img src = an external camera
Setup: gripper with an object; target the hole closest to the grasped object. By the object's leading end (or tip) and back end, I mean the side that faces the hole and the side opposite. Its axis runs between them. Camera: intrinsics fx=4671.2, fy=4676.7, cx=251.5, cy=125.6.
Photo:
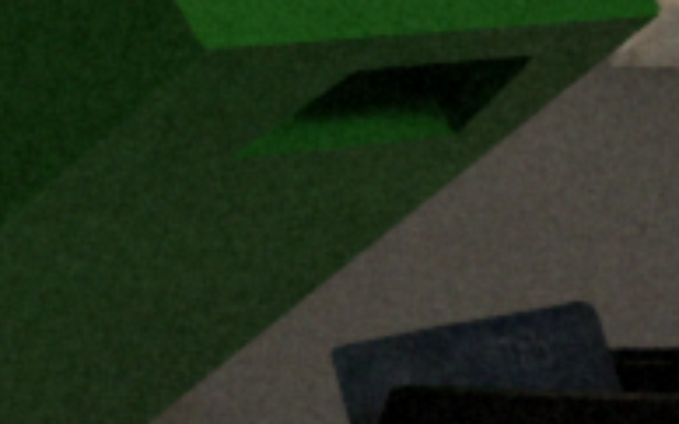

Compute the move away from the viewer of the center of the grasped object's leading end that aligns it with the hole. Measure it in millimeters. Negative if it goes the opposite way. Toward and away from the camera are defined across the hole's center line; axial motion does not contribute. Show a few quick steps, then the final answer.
Leading end at x=473, y=316, hole at x=396, y=105
Gap along the axis ≈ 15.0 mm
Pushed straight in, it lands at x=385, y=160
Its miss has a component of 42.5 px away from the viewer
Scale that way ≈ 3.42 px/mm
Offset = 42.5 / 3.42 = 12.4 mm
Answer: -12.4
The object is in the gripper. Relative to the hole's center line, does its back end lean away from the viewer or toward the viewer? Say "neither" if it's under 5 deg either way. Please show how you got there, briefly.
If it were straight, the object would be seen about 77° from end-on
It's seen about 87° from end-on
Its back end leans 87 - 77 = 10° away from the viewer, so its leading end points toward the viewer
Answer: away
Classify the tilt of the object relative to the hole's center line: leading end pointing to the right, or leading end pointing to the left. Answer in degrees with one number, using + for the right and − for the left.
15
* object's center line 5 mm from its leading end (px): x=488, y=376
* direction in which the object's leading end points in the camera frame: [-0.25, -0.96, 0.10]
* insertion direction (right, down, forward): [-0.46, -0.84, 0.29]
